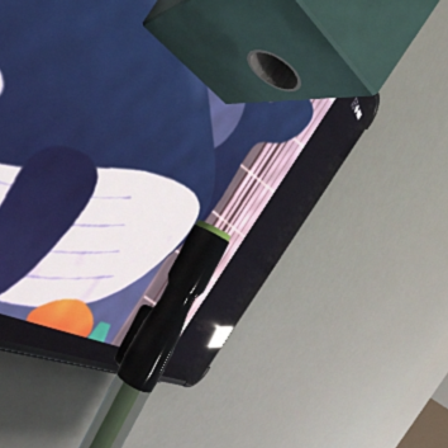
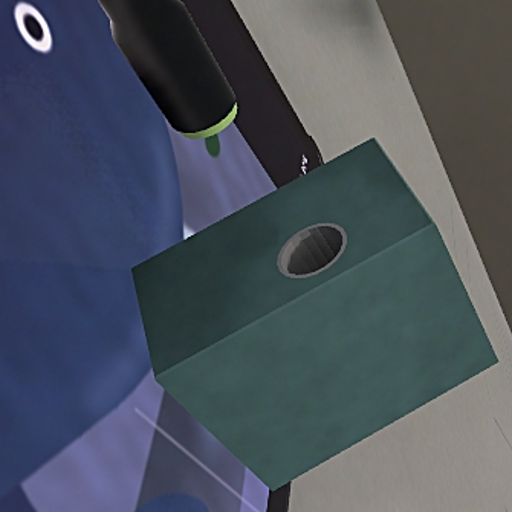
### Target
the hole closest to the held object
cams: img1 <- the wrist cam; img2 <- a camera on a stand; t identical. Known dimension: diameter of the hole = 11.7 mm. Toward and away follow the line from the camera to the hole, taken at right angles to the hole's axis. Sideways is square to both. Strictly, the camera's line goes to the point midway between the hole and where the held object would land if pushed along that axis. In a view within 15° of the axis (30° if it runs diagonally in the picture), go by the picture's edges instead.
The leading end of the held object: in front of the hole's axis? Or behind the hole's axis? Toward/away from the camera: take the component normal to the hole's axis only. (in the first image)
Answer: behind
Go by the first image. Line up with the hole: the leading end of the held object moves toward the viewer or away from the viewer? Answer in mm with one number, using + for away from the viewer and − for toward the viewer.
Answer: -6.3
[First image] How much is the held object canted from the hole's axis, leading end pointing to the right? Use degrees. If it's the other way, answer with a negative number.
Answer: -6.2
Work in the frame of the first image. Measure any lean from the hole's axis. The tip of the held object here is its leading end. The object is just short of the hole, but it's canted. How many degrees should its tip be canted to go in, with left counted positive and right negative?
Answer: -6.2°
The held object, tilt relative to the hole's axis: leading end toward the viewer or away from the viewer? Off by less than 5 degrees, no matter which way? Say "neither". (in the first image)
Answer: neither
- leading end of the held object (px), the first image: [214, 228]
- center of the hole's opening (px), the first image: [273, 71]
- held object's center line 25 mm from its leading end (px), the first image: [164, 323]
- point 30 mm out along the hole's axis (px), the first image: [196, 187]
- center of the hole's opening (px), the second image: [311, 249]
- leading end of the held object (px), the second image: [207, 117]
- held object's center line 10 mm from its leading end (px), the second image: [168, 53]
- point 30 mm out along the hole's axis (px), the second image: [220, 108]
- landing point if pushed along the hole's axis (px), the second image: [321, 287]
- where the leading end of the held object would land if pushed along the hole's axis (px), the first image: [298, 102]
